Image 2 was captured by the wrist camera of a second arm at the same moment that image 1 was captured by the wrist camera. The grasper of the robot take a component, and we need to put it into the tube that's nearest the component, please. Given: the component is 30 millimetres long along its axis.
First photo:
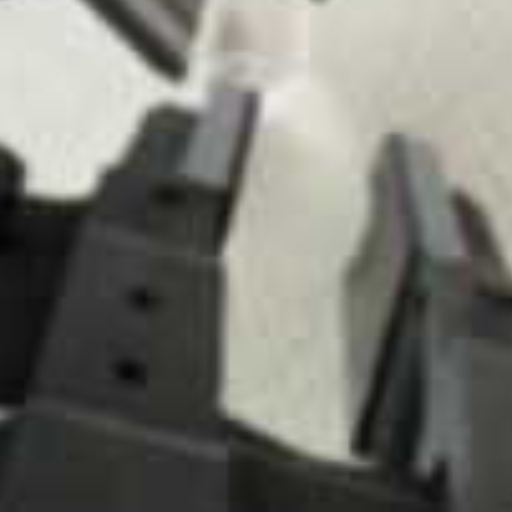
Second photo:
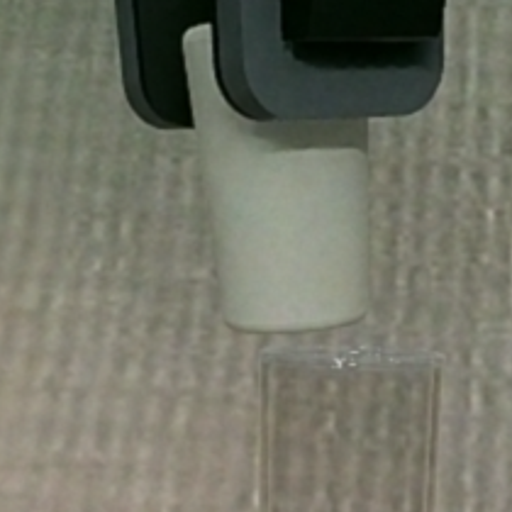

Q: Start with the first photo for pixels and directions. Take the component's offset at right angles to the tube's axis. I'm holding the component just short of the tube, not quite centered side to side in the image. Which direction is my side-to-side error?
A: Rightward.
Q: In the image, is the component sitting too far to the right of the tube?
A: Yes
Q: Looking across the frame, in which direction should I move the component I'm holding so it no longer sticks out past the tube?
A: To the left.
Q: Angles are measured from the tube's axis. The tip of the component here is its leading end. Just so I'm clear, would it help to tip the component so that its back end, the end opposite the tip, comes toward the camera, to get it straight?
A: No
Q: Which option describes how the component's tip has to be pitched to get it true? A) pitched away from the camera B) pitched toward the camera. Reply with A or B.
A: B
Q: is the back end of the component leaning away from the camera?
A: no
